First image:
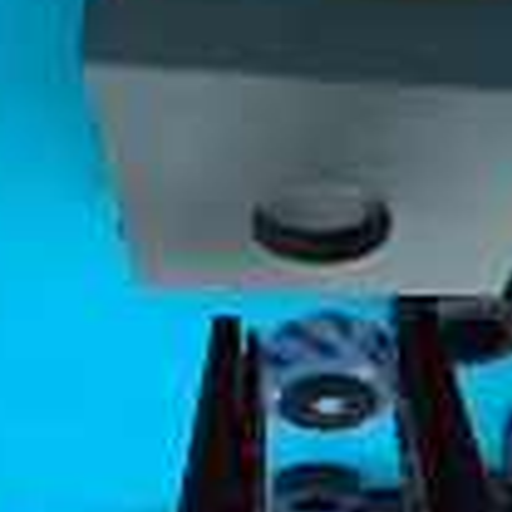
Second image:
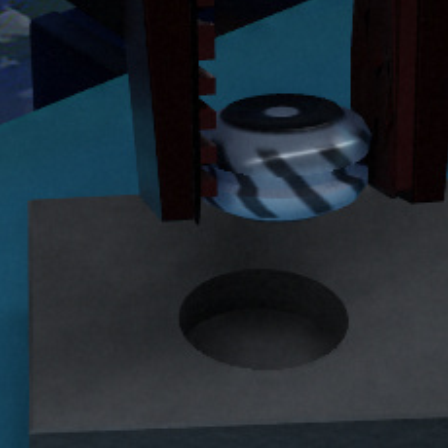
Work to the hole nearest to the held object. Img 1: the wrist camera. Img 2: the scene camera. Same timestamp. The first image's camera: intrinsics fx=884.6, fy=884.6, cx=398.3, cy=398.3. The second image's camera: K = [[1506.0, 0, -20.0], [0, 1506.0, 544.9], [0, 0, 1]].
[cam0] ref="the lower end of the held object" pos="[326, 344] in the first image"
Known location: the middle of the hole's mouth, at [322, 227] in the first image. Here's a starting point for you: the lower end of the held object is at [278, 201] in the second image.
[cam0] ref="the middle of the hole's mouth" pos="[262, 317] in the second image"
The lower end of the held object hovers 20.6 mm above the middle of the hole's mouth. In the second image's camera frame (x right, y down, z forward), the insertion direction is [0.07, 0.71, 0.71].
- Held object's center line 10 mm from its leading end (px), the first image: [329, 394]
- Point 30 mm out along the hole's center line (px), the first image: [326, 391]
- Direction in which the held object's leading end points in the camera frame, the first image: [-0.08, -0.82, 0.56]
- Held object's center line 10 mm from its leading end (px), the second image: [281, 126]
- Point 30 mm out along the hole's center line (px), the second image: [277, 127]
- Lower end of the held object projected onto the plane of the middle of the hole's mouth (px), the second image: [267, 328]
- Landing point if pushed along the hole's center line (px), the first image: [323, 235]

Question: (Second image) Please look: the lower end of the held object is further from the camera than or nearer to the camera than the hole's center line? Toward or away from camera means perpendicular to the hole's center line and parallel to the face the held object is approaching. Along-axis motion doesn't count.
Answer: Nearer

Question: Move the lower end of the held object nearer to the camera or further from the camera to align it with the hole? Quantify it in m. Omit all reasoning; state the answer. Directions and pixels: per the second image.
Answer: Further, 0.002 m

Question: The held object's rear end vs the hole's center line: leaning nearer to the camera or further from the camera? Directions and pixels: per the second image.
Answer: Further

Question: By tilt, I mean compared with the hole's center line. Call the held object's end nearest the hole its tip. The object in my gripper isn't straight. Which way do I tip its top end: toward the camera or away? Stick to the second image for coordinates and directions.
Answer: Toward the camera.

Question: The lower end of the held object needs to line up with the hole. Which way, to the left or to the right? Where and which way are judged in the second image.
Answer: Left

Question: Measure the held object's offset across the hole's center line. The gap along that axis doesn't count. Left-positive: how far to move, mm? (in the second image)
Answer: 1 mm

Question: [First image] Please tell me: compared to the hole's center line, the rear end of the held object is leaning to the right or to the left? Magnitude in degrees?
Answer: Right, 1°
